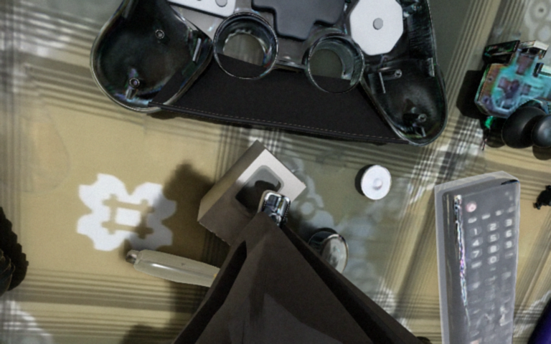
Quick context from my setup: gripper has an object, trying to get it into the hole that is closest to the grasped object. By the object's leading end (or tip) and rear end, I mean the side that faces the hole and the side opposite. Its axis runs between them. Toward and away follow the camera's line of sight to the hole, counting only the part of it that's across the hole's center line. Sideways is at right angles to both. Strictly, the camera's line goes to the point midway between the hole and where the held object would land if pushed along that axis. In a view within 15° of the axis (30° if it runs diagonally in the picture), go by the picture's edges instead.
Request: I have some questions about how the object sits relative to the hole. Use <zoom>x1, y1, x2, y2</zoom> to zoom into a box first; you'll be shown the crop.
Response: <zoom>210, 160, 310, 260</zoom>
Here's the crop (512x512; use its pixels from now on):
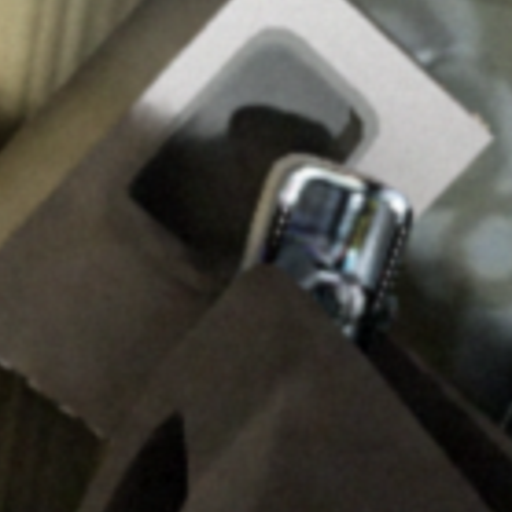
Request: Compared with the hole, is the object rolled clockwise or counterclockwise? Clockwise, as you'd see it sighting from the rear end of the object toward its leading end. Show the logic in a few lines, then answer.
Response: Across its leading end, its midline runs from [262, 388] to [337, 162]
Matched to the hole, that would run from [221, 369] to [377, 183]
So it's rolled about 23° counterclockwise
Answer: Counterclockwise
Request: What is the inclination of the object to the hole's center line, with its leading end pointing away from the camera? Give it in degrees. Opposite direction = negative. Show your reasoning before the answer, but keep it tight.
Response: Leading end at [300, 275]
10 mm back along its center line: [339, 314]
If it were straight, that would be at [324, 330]
The difference has a component of 7.2 px towards the camera
At about 12.45 px/mm, that's 7.2 / 12.45 = 0.6 mm
Its rear end leans asin(0.6 / 10) = 3° that way, so its leading end points away from the camera
Answer: 3
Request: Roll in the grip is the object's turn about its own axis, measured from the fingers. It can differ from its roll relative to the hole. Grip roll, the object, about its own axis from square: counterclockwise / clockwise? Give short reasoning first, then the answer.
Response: Across its leading end, its midline runs from [262, 388] to [337, 162]
Square in the fingers, that would run from [233, 377] to [366, 175]
So it's rolled about 16° counterclockwise
Answer: Counterclockwise
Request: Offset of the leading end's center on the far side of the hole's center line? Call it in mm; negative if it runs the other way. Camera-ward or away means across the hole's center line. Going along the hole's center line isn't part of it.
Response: 1.8
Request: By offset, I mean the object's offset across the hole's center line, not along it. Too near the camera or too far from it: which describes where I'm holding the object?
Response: Too far from it.
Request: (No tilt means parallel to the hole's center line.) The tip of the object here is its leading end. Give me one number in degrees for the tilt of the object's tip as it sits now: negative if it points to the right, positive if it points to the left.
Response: +8°
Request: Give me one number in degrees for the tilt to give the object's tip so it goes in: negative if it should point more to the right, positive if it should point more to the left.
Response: -8°
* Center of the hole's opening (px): [247, 165]
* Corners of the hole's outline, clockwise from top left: [270, 30], [381, 129], [224, 294], [109, 202]
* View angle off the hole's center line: 20 degrees
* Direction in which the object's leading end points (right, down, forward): [-0.31, -0.14, 0.94]
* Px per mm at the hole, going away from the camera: 9.9
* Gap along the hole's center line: 22.9 mm
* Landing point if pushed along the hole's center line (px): [258, 180]
